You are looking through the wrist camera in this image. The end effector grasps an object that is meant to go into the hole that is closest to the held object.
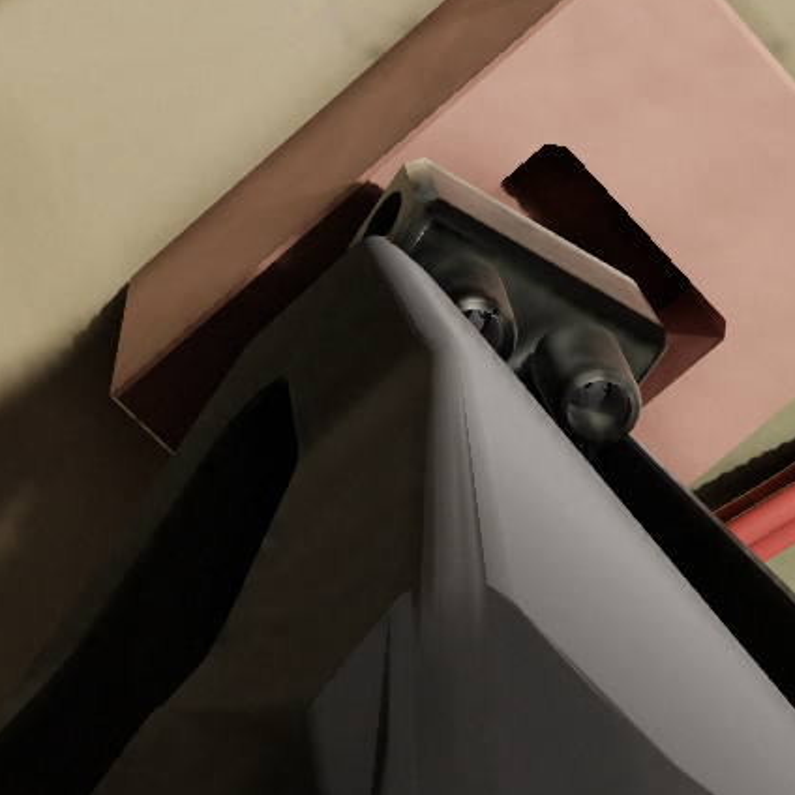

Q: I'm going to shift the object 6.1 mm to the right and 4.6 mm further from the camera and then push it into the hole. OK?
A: No. Roll the object 16° clockwise, as seen from its rear end. Then make that move, and slide it straight in.

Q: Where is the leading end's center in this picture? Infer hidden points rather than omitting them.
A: (413, 380)

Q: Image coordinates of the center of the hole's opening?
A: (491, 367)

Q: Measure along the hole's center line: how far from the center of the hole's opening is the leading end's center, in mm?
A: 6.9 mm

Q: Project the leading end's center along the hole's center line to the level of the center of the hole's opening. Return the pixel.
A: (404, 338)
